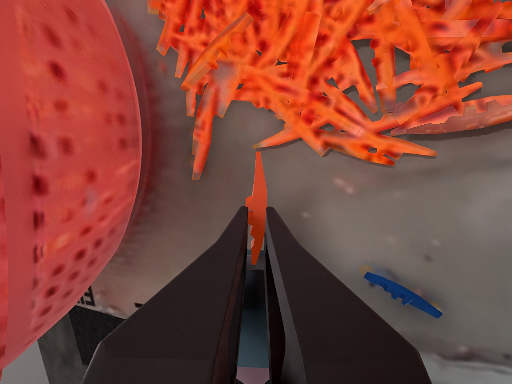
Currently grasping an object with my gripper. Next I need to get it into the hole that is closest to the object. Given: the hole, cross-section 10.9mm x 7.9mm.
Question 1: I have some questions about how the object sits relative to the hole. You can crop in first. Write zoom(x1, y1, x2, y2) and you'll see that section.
zoom(200, 200, 310, 310)
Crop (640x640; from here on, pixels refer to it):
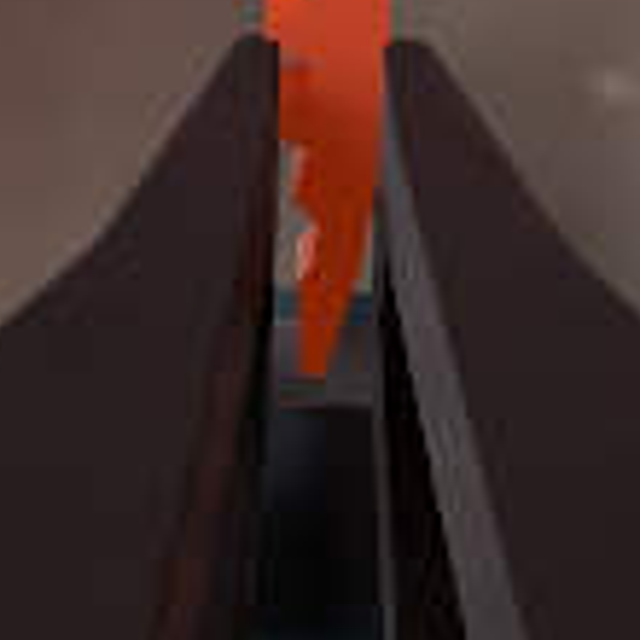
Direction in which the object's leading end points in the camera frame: [-0.06, 0.91, 0.40]
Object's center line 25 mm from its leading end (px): [332, 55]
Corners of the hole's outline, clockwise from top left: [249, 321], [387, 329], [387, 406], [242, 398]
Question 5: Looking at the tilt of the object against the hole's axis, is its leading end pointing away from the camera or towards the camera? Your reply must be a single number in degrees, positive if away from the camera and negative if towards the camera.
-9
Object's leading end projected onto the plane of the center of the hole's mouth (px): [311, 382]
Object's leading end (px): [313, 353]
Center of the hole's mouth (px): [316, 362]
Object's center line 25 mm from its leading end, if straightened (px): [327, 86]
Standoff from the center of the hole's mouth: 3.1 mm
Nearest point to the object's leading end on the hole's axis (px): [318, 333]
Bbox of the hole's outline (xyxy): [242, 321, 387, 406]
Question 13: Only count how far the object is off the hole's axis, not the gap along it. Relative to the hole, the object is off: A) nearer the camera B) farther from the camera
A
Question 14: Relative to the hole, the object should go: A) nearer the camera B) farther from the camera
B
